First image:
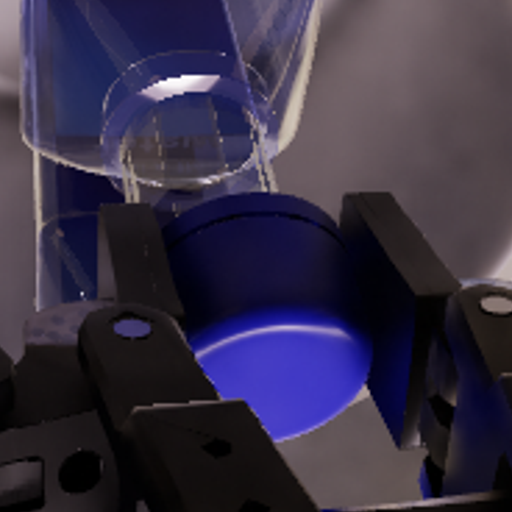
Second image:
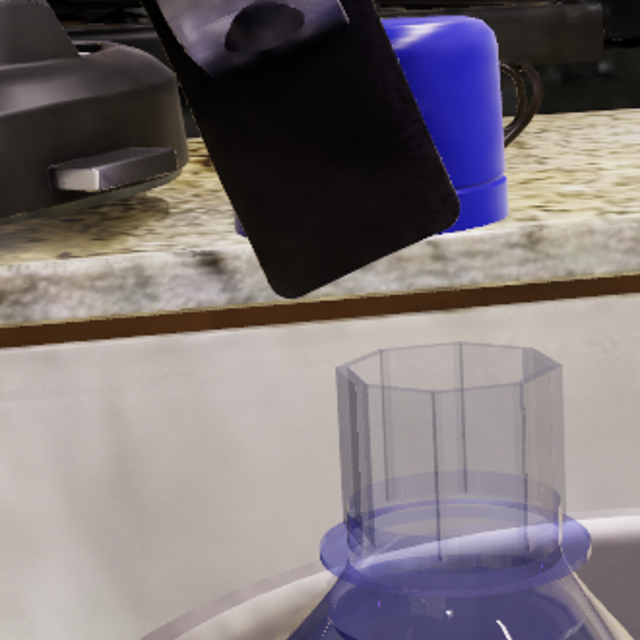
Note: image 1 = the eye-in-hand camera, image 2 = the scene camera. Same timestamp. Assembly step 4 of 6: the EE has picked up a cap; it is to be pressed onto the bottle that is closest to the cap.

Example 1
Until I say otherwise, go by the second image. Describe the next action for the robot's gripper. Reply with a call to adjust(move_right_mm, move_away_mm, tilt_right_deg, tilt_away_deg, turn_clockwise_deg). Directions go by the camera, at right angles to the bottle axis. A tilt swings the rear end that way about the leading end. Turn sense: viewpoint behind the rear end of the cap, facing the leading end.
adjust(8.1, -2.3, 1, 0, 0)
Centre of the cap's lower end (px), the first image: (243, 271)
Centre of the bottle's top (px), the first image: (206, 230)
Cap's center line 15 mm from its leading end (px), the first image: (259, 346)
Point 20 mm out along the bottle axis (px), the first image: (223, 321)
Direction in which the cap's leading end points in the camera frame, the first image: [-0.03, -0.56, 0.83]
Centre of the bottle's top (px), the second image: (447, 366)
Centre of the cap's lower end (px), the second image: (371, 220)
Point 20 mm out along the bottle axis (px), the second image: (441, 194)
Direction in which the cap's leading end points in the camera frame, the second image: [0.07, 0.98, 0.18]
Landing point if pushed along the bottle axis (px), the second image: (378, 364)
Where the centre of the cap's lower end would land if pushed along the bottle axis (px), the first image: (226, 193)
